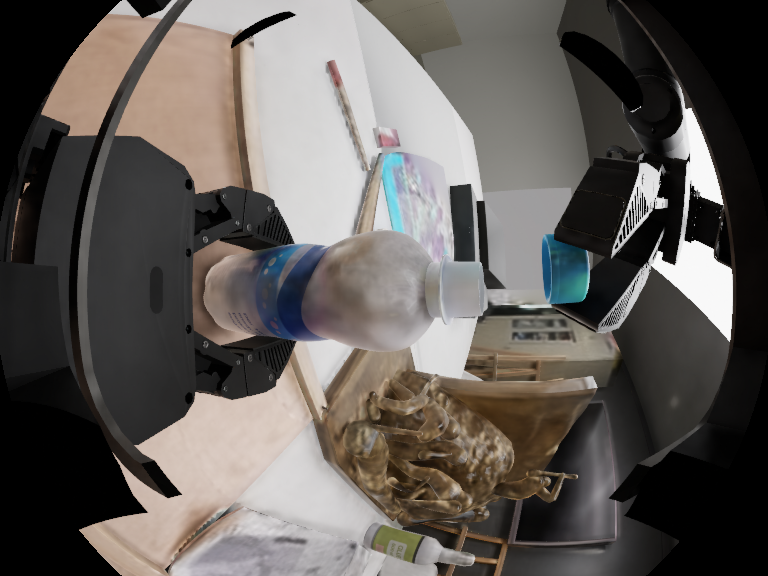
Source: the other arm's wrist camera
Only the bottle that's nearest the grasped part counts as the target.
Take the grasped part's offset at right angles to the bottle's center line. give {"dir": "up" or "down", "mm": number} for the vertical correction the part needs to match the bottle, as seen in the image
{"dir": "down", "mm": 8}
